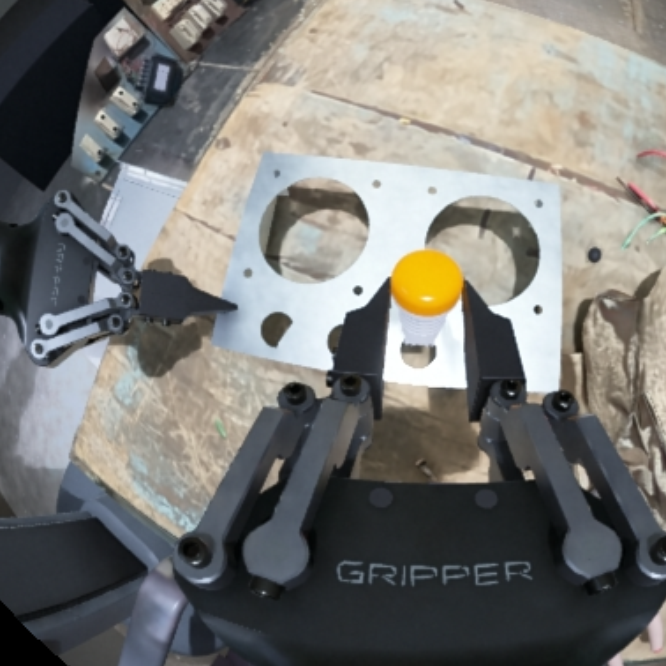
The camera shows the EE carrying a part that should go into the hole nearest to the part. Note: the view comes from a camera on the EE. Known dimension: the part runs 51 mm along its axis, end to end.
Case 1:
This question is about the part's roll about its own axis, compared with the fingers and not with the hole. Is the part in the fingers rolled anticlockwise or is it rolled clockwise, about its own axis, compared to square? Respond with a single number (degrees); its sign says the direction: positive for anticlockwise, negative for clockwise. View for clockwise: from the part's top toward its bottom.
0
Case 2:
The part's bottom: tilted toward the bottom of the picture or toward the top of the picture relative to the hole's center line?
Down
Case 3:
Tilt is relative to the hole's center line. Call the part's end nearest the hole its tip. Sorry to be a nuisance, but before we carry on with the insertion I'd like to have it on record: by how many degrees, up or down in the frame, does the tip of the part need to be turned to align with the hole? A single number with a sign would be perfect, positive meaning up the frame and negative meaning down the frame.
+21°
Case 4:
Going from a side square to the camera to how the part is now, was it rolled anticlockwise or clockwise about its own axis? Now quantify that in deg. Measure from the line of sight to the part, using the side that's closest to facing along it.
Anticlockwise, 5°
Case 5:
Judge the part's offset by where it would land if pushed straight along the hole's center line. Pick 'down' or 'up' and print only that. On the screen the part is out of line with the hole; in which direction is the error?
up
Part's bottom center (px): [419, 336]
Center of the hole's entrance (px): [418, 351]
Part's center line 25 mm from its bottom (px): [423, 308]
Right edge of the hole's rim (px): [437, 351]
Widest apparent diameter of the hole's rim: 39 px
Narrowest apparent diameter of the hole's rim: 38 px
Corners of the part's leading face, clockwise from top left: [405, 325], [434, 327], [434, 348], [404, 346]
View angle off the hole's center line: 5°
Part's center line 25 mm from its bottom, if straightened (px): [421, 329]
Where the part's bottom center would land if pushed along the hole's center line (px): [418, 344]
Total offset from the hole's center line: 4.0 mm
